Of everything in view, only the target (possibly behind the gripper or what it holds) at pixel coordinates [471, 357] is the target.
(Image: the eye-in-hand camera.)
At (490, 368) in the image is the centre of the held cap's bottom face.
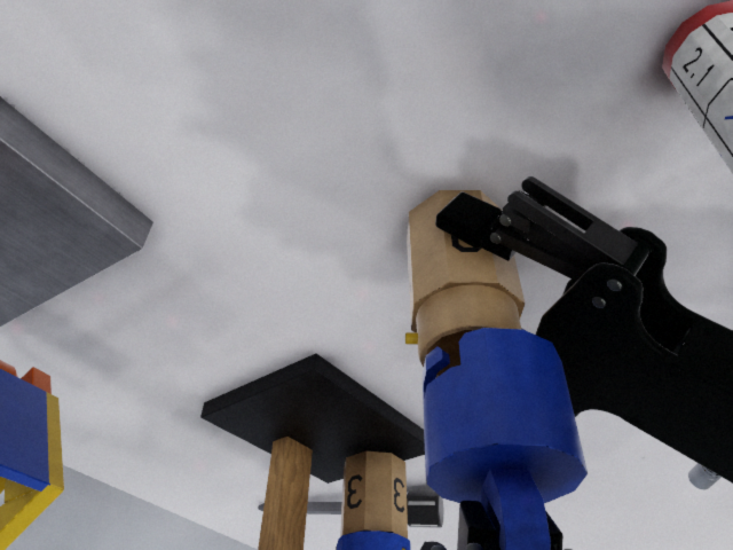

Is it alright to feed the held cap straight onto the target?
No. Shift the held cap 6.1 mm left and 1.5 mm toward the camera. Then guide it straight on.

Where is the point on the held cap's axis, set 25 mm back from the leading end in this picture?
(498, 432)

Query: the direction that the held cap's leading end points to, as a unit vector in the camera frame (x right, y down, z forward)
[0.04, -0.74, 0.68]

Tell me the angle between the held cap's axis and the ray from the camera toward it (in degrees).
57.2 degrees

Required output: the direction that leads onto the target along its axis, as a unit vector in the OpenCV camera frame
[0.02, -0.74, 0.67]

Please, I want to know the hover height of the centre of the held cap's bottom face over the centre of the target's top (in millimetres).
4.6 mm

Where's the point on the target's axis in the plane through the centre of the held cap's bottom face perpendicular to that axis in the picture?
(472, 367)

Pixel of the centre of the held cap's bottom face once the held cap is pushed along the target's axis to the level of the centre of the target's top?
(488, 357)
